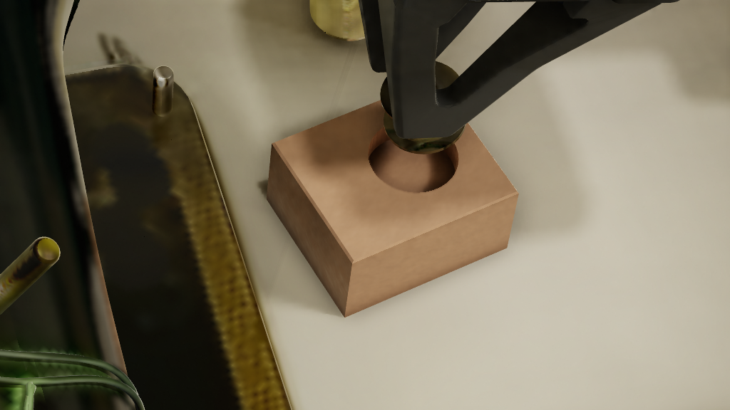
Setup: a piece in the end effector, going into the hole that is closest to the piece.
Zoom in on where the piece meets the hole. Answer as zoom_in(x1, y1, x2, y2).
zoom_in(320, 30, 530, 240)
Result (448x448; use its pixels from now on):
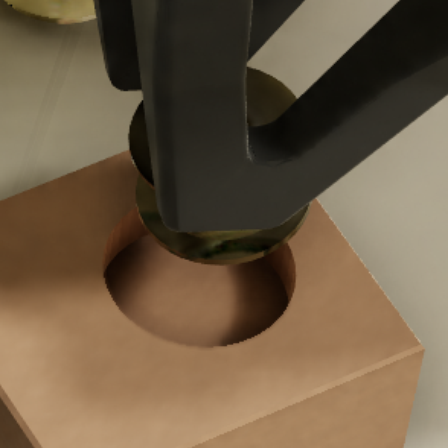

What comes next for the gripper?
Swing the piece's rear end 10° to the right, pivoting on its bottom. Shift the piece 1.5 mm to the left and 4.2 mm toward the viewer. Then slide it straight in.

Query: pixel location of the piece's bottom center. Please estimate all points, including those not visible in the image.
(224, 194)

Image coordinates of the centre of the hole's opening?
(199, 268)

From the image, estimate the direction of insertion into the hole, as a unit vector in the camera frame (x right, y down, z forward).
[-0.08, 0.58, 0.81]

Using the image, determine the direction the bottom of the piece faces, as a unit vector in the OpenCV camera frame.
[0.08, 0.58, 0.81]

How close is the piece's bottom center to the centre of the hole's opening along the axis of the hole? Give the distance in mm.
9.2 mm

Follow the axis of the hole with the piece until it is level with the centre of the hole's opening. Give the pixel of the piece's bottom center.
(216, 242)
